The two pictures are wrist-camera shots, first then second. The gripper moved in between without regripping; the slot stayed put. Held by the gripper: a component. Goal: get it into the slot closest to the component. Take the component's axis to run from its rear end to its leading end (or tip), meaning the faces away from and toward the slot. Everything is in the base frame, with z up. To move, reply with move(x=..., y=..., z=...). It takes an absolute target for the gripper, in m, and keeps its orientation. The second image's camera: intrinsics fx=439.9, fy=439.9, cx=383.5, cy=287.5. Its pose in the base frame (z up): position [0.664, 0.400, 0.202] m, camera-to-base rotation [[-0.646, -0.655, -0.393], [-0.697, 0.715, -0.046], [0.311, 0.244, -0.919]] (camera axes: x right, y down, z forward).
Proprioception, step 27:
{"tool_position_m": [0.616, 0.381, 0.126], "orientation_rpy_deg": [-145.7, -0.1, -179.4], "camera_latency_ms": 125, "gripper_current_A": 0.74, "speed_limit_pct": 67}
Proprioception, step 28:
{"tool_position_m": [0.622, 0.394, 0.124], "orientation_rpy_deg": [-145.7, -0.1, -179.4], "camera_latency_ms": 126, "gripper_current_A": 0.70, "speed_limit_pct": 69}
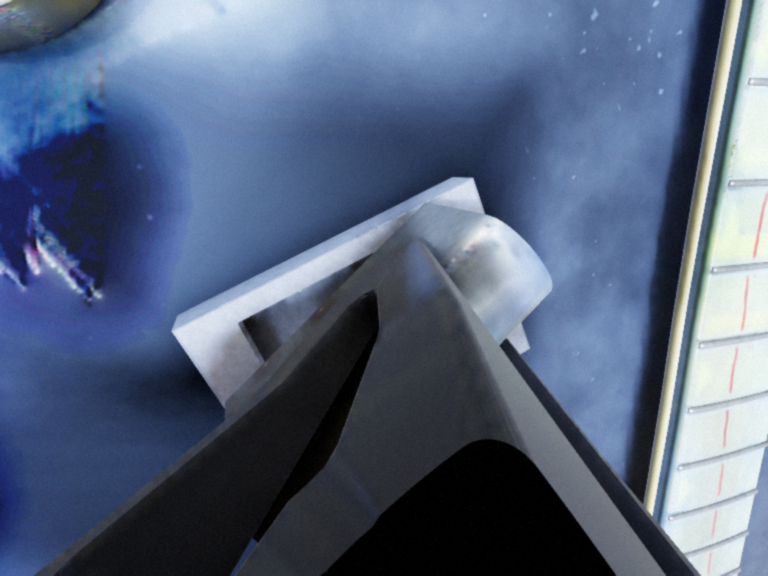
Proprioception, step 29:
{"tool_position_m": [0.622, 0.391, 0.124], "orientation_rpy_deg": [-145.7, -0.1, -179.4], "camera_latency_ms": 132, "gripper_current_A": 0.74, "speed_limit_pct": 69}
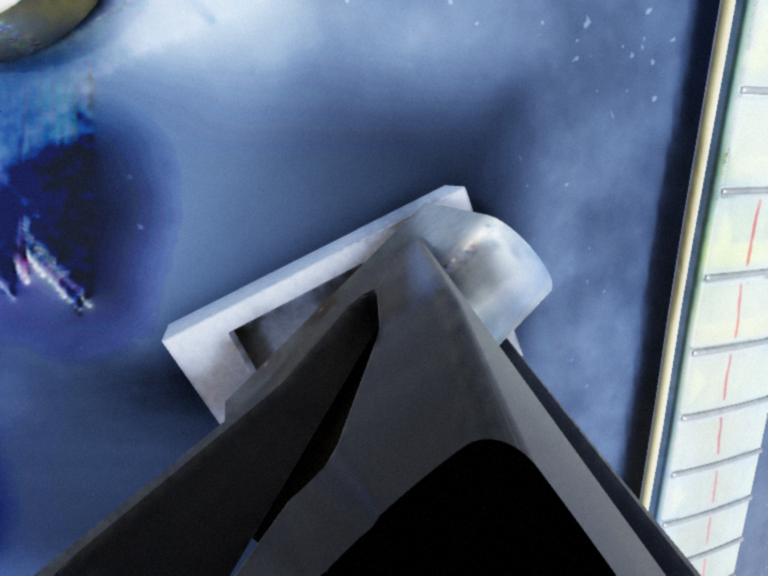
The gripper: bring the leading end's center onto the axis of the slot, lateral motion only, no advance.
move(x=0.616, y=0.390, z=0.124)
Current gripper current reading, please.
0.74 A
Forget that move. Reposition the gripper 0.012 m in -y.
move(x=0.622, y=0.379, z=0.124)
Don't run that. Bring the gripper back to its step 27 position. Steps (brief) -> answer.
Now at [0.622, 0.391, 0.124]
Move by [-0.006, -0.010, 0.002]
x: 0.622 - 0.006 = 0.616
y: 0.391 - 0.010 = 0.381
z: 0.124 + 0.002 = 0.126
Final answer: move(x=0.616, y=0.381, z=0.126)
